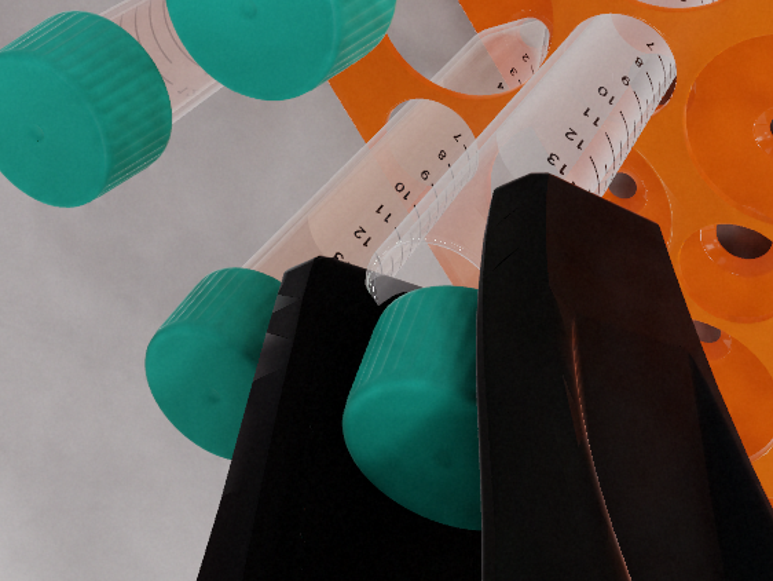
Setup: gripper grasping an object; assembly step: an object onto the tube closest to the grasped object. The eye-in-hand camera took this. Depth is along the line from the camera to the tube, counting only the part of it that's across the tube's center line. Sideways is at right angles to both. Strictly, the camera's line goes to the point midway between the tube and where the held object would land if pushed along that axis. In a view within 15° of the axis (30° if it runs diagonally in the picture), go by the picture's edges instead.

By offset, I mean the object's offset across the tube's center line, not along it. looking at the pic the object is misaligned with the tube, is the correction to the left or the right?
to the left
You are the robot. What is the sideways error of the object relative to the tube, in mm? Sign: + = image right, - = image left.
+6.7 mm
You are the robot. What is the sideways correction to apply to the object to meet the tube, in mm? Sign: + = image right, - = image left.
-6.7 mm
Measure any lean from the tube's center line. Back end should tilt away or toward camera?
toward
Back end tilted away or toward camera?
away
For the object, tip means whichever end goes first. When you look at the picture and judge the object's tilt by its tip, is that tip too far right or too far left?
The tip is too far left.
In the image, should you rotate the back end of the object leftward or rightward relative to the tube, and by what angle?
Leftward, 9°
